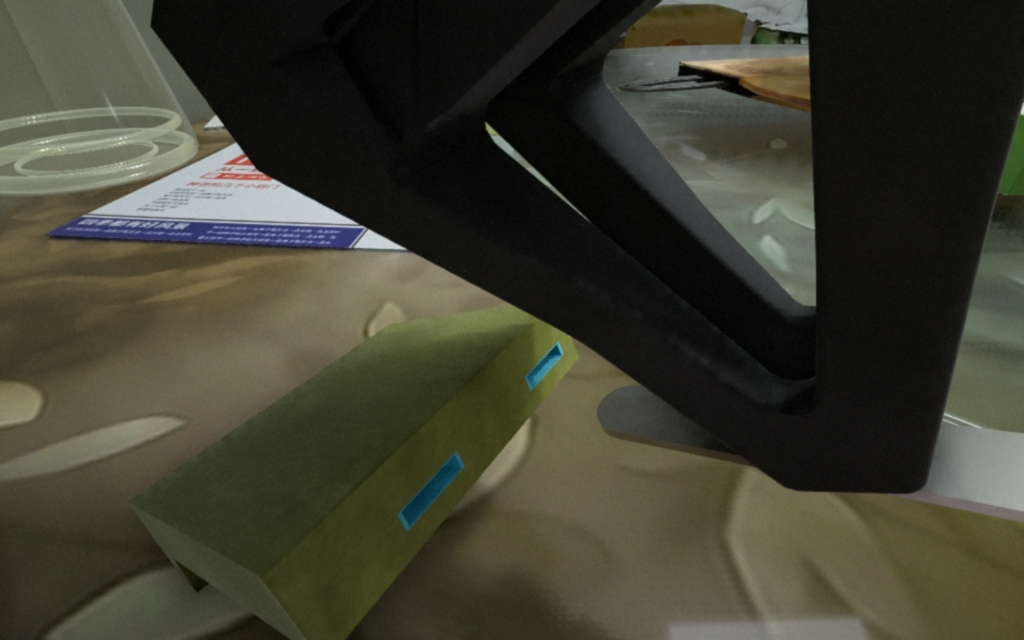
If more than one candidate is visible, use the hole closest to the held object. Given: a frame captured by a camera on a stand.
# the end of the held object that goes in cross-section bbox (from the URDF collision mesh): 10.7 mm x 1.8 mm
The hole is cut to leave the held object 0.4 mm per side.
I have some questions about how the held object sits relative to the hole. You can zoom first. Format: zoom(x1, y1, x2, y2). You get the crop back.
zoom(500, 290, 710, 500)
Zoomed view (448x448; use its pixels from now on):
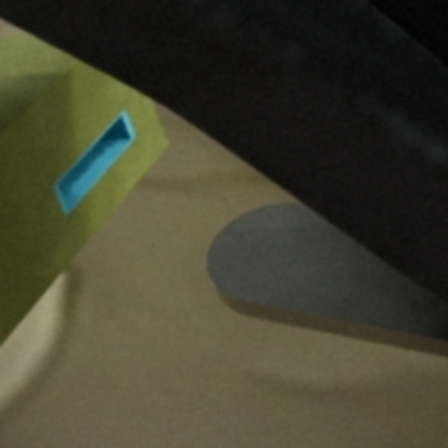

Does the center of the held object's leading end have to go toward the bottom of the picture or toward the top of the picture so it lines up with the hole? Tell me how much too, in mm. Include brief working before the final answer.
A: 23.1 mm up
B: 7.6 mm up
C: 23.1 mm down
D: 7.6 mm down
Leading end at (215, 249), hole at (96, 160)
Gap along the axis ≈ 11.3 mm
Pushed straight in, it lands at (104, 246)
Its miss has a component of 86.4 px toward the bottom of the picture
Scale that way ≈ 11.35 px/mm
Offset = 86.4 / 11.35 = 7.6 mm
Final answer: B

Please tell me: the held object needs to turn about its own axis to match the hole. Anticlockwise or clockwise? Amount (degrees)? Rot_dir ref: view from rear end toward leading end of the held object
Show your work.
Across its leading end, its midline runs from (196, 282) to (234, 217)
Matched to the hole, that would run from (194, 276) to (235, 223)
So it's rolled about 9° anticlockwise
Final answer: Clockwise, 9 deg

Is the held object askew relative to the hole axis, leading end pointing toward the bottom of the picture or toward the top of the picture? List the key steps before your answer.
Leading end at (215, 249)
10 mm back along its center line: (332, 267)
If it were straight, that would be at (331, 251)
The difference has a component of 16.4 px toward the bottom of the picture
At about 13.45 px/mm, that's 16.4 / 13.45 = 1.2 mm
Its rear end leans asin(1.2 / 10) = 7° that way, so its leading end points toward the top of the picture
Final answer: Up

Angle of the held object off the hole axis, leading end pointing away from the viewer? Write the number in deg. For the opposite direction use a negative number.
-1

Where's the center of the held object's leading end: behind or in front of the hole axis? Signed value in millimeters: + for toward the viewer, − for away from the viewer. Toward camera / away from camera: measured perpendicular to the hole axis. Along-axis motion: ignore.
-0.9

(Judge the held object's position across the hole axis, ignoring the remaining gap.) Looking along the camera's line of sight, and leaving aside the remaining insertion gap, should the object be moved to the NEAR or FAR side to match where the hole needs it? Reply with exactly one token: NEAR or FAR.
NEAR

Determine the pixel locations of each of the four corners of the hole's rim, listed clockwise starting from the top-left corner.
(121, 114), (131, 139), (68, 210), (57, 184)

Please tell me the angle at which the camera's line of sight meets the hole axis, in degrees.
53 deg

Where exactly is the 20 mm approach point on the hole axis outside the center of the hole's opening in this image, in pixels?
(305, 151)

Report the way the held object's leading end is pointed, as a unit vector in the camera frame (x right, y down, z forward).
[-0.77, -0.03, 0.64]
